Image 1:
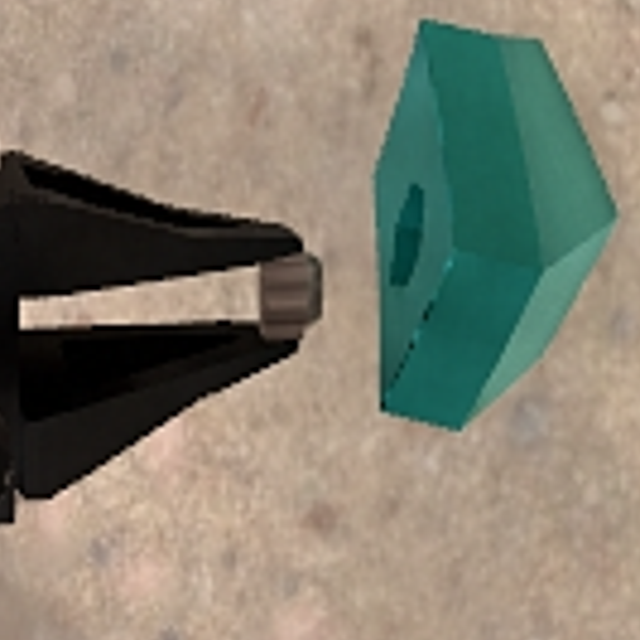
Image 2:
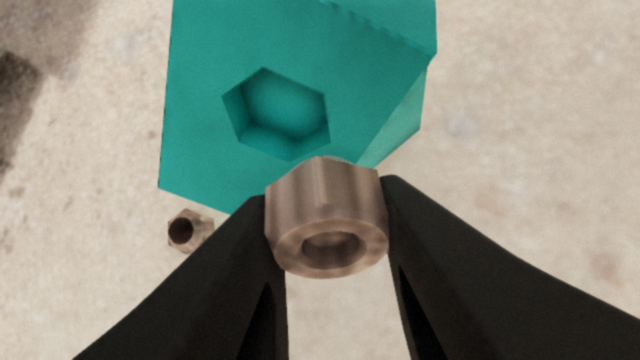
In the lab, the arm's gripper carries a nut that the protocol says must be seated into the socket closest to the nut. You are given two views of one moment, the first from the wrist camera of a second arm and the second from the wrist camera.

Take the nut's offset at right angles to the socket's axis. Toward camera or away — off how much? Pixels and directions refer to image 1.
1.2 mm away from the camera.

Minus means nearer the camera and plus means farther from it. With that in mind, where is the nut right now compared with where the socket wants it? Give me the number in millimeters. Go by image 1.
+1.2 mm

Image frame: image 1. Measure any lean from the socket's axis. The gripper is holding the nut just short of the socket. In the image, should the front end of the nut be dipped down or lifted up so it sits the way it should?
down

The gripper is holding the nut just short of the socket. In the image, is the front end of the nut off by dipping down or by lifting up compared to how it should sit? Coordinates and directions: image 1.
up

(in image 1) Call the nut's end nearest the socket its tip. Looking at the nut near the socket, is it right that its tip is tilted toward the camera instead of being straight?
Yes

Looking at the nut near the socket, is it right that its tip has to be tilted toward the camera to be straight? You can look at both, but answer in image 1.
No

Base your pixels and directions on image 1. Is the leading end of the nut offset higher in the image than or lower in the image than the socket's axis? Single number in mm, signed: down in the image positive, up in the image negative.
15.0

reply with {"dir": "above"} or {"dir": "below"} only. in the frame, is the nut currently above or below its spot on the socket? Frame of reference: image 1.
{"dir": "below"}
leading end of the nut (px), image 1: [320, 289]
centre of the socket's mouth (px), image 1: [407, 239]
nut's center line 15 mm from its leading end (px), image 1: [262, 292]
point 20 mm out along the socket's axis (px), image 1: [334, 222]
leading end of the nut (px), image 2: [323, 180]
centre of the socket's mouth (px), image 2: [277, 120]
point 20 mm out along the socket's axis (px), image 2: [252, 183]
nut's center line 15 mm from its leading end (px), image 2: [330, 249]
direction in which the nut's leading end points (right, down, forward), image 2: [-0.08, -0.74, 0.66]
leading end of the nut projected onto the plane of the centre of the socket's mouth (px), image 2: [339, 113]
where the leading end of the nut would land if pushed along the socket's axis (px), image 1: [392, 306]
